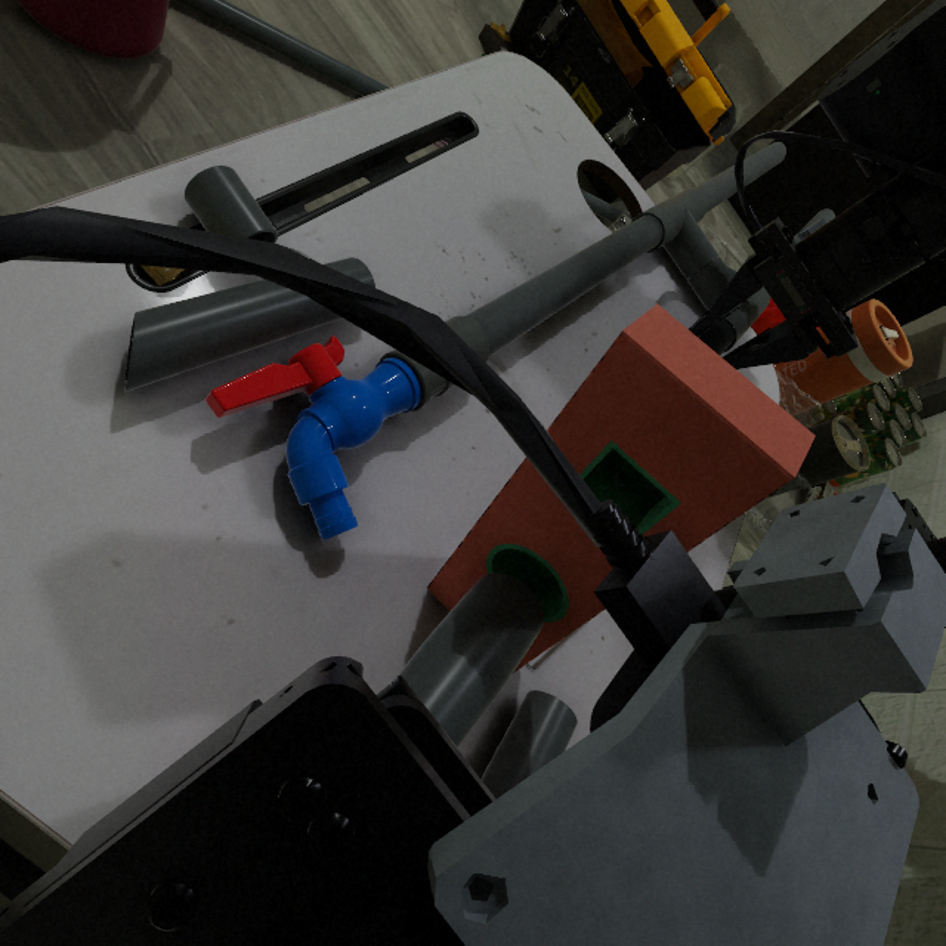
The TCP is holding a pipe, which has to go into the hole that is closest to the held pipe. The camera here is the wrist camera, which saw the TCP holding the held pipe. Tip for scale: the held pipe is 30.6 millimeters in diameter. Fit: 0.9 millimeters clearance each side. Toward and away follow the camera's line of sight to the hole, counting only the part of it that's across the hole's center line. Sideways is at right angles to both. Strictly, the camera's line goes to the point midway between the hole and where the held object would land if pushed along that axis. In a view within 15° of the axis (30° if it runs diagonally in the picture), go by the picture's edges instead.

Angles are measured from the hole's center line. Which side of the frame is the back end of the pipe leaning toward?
Right
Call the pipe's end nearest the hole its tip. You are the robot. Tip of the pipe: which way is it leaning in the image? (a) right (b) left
b
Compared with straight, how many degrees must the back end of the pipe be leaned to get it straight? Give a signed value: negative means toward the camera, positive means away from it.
+6°
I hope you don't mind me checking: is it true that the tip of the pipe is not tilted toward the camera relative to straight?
Yes
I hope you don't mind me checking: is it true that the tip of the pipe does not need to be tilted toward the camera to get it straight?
No
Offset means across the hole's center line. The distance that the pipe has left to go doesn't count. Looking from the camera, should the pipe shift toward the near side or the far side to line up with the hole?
Near side
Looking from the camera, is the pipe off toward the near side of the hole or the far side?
Far side
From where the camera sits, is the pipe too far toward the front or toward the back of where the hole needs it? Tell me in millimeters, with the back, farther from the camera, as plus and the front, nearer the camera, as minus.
+5.9 mm
